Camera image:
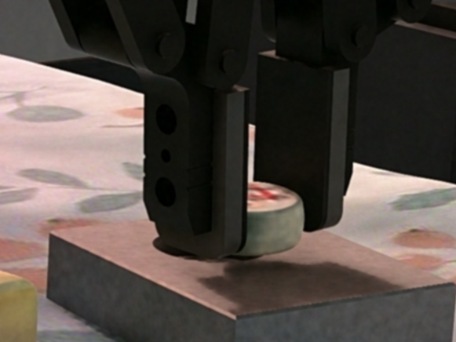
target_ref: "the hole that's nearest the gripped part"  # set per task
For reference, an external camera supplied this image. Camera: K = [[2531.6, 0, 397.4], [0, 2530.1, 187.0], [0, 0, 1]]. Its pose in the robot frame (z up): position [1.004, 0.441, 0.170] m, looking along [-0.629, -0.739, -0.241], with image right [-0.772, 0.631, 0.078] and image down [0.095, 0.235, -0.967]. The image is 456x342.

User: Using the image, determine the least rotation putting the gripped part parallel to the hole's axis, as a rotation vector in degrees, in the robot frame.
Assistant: [2, -3, 0]

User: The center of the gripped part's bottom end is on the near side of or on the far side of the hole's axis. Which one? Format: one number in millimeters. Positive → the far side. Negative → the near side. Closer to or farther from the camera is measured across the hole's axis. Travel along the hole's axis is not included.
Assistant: -7.2

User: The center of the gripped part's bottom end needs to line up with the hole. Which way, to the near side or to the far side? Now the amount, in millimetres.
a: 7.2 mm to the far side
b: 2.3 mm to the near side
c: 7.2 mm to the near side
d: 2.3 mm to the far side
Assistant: a

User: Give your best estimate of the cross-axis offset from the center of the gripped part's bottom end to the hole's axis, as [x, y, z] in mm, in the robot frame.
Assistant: [2.1, -10.5, 0.0]

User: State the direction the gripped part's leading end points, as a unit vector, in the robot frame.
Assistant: [-0.05, -0.03, -1.00]

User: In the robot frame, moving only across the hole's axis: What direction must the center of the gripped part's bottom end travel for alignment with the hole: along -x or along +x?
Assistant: +x

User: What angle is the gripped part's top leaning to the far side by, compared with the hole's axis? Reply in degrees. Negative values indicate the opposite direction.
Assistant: -3

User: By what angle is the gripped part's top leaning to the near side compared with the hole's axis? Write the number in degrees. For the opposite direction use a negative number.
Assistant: 3

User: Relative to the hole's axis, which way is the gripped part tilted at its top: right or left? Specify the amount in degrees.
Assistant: left, 1°
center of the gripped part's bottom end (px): (246, 239)
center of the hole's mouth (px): (210, 245)
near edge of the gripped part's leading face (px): (246, 257)
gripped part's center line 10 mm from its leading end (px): (248, 196)
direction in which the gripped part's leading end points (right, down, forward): [-0.06, 0.95, 0.30]
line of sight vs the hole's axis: 74°
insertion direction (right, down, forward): [-0.08, 0.97, 0.24]
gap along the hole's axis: 3.9 mm
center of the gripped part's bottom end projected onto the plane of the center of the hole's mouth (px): (245, 256)
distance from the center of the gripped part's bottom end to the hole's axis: 10.7 mm
